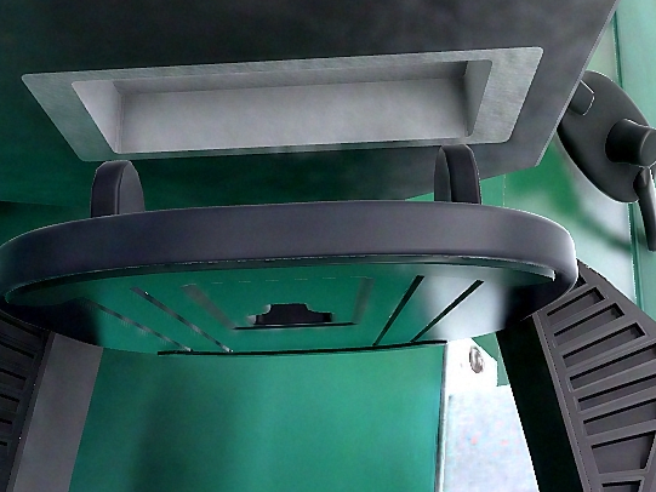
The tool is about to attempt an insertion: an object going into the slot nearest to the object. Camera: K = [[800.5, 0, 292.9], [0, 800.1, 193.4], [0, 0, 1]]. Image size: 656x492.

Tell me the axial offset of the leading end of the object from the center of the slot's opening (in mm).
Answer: 7 mm
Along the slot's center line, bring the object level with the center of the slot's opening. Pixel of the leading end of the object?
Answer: (284, 118)
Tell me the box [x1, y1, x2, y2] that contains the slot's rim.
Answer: [69, 59, 493, 153]
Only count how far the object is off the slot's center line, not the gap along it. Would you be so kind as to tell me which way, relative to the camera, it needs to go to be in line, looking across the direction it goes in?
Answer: Toward the camera
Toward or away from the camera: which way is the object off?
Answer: Away from the camera
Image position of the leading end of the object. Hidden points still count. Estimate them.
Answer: (284, 154)
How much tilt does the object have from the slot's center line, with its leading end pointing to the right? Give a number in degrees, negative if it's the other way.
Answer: -1
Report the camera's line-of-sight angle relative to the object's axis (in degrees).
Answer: 72 degrees
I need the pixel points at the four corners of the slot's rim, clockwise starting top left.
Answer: (69, 81), (493, 59), (471, 137), (114, 153)
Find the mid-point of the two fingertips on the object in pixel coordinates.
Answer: (293, 231)
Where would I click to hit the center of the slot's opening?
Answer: (285, 111)
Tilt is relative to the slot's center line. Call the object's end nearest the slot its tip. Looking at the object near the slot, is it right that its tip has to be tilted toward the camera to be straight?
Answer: No
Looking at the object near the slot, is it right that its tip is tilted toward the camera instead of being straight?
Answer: Yes
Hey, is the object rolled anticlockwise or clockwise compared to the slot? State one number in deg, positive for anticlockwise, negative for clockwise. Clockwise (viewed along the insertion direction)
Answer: -1
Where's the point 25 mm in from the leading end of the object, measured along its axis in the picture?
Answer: (289, 295)
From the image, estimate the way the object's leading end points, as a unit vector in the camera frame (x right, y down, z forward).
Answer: [-0.04, -0.96, 0.27]
